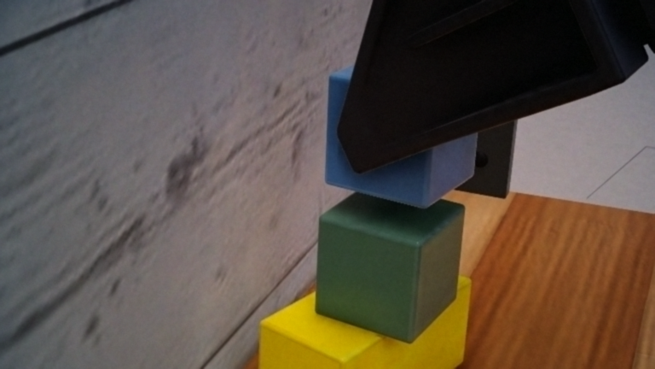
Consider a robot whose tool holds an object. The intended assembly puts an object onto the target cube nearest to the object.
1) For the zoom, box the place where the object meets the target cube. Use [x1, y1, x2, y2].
[290, 80, 560, 350]
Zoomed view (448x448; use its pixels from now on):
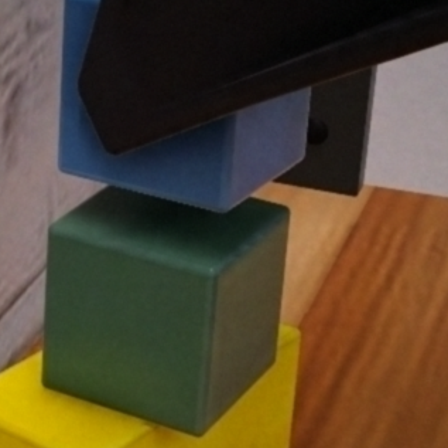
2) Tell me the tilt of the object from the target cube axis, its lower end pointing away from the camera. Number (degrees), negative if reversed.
-2.1
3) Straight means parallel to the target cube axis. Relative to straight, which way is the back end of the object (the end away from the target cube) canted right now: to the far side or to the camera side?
Far side
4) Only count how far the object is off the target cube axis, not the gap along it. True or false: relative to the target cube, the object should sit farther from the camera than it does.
False
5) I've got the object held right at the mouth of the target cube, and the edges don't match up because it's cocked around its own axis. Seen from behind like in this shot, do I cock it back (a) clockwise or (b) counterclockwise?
b
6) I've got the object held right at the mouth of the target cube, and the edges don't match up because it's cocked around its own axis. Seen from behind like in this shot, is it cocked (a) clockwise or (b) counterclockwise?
a
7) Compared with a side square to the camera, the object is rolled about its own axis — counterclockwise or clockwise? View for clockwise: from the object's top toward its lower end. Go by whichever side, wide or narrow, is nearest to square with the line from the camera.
clockwise
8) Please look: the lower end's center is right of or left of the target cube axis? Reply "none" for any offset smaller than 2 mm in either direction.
none
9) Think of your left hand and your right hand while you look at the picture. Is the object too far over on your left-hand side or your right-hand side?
It's too far over on the right-hand side.
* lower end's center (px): (182, 167)
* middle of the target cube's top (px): (171, 214)
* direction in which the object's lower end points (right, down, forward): [-0.04, 0.93, 0.36]
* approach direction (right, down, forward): [-0.04, 0.92, 0.39]
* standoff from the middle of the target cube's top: 8 mm
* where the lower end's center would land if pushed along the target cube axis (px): (179, 211)
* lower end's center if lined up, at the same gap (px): (175, 169)
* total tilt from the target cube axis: 2.1°
